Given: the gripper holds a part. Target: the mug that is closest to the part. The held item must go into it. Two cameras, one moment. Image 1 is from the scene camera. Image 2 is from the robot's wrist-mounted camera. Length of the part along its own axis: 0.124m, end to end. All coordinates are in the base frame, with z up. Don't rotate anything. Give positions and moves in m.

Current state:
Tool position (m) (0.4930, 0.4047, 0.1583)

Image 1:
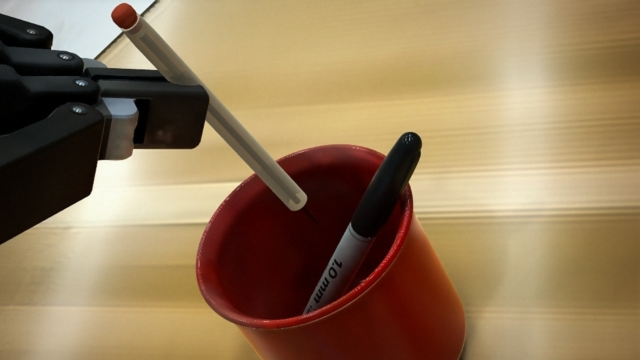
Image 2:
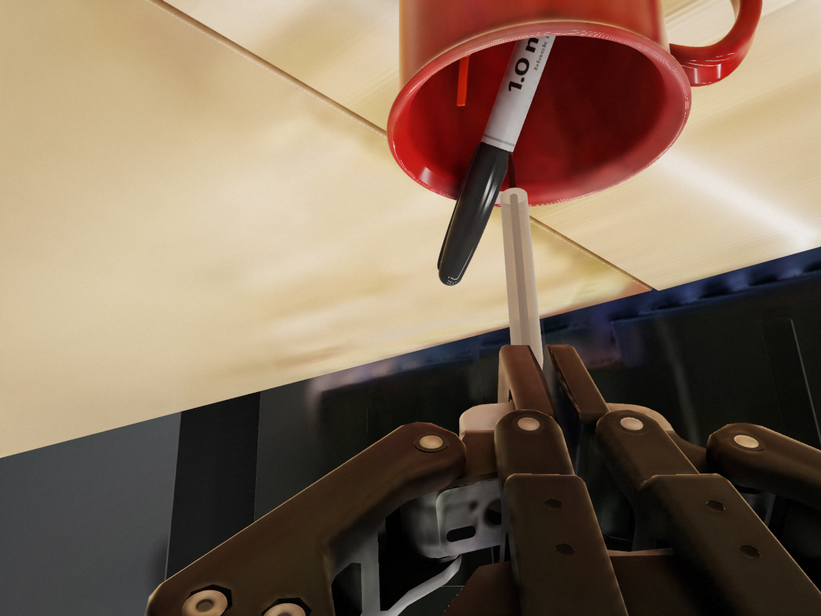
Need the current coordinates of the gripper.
(0.4930, 0.4047, 0.1583)

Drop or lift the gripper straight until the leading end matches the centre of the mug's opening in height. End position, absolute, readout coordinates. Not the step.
(0.4930, 0.4047, 0.1565)
